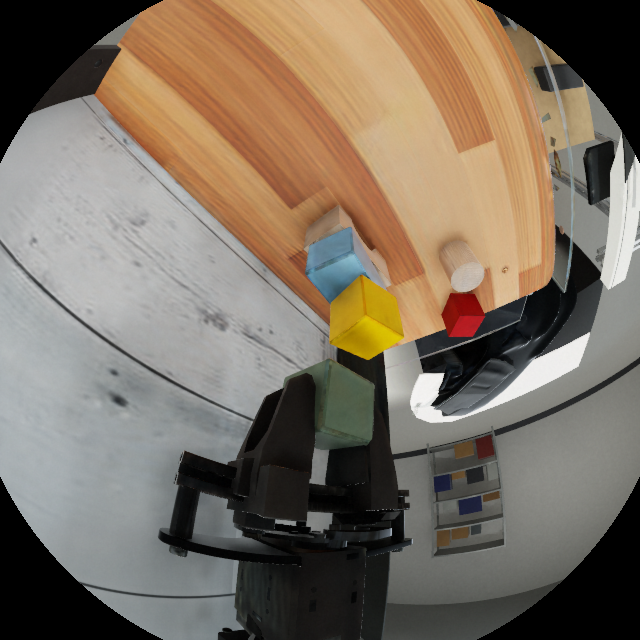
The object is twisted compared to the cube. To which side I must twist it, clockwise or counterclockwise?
Counterclockwise
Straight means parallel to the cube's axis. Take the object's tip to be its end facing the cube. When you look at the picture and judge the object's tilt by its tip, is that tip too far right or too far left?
The tip is too far right.
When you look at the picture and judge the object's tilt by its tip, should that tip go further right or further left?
The tip should go further left.
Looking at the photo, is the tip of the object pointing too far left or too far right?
It's pointing too far right.
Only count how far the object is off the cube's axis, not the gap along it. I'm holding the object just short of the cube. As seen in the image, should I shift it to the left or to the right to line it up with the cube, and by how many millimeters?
To the right, 18.5 mm
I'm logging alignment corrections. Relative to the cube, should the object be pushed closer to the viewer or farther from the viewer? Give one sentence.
It should be pushed farther from the viewer.
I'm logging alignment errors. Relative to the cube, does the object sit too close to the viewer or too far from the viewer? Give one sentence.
It sits too close to the viewer.
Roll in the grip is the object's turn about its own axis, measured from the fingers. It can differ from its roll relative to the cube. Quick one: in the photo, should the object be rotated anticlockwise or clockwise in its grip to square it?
It should be rotated anticlockwise in its grip.
